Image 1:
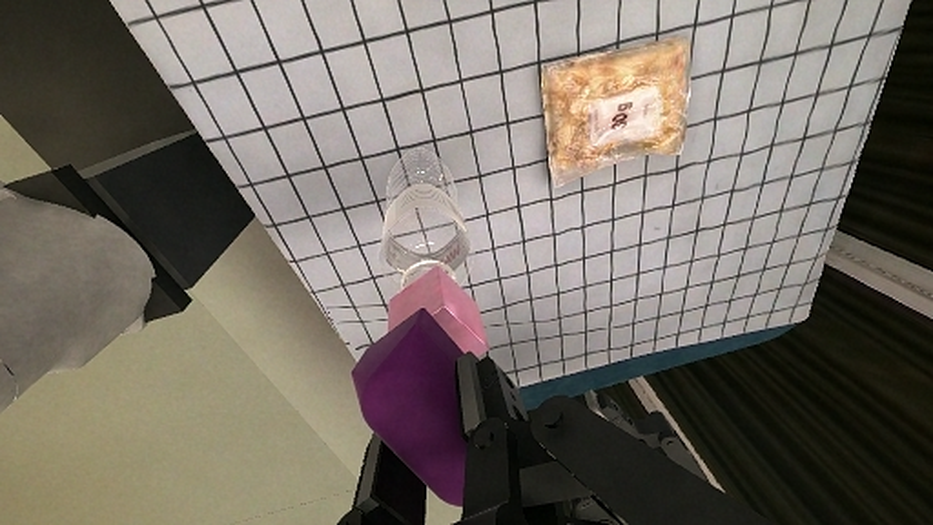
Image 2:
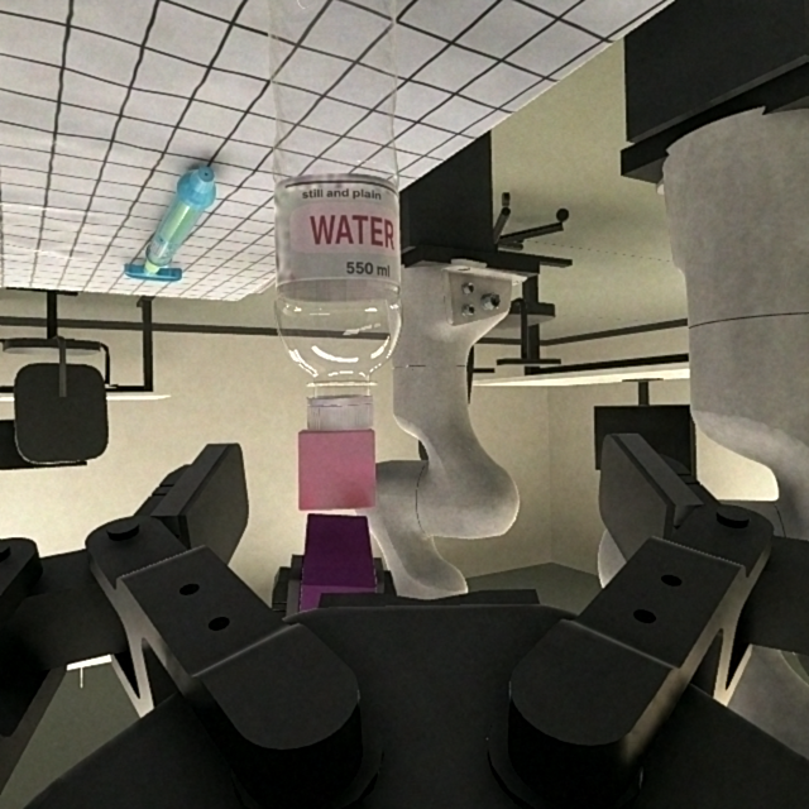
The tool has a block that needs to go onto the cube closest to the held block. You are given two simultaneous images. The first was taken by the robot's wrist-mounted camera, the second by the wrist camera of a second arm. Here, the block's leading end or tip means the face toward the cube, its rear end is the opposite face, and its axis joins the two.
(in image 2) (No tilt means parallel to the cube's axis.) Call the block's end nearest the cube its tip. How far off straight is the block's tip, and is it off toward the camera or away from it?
18°, toward the camera
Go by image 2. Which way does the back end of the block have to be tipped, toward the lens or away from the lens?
Toward the lens
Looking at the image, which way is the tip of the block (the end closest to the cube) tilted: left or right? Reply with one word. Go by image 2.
right
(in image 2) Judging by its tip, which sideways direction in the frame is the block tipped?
Right
